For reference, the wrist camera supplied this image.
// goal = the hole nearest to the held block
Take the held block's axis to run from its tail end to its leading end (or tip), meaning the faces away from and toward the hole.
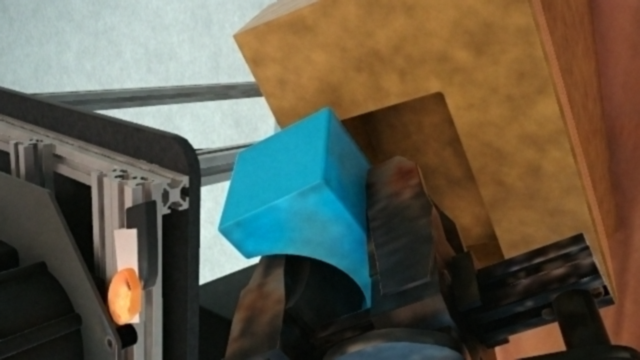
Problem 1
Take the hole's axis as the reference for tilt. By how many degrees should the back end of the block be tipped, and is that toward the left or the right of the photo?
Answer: 14°, toward the left.

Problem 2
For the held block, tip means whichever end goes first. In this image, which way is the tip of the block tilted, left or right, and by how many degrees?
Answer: Left, 14 degrees

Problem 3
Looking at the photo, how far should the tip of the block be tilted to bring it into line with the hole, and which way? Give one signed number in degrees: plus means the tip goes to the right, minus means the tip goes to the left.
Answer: 14°

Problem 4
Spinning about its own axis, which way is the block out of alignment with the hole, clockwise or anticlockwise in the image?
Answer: It's out anticlockwise.

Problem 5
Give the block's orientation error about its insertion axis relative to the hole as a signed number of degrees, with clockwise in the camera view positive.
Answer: -6°

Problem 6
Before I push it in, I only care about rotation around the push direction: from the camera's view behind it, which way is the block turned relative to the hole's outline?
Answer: Counterclockwise

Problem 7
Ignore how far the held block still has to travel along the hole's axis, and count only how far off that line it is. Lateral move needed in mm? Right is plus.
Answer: 22.0 mm

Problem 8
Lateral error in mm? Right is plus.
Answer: -22.0 mm

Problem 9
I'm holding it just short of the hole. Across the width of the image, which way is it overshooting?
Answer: To the left.

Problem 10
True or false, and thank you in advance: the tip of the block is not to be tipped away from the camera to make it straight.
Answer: False
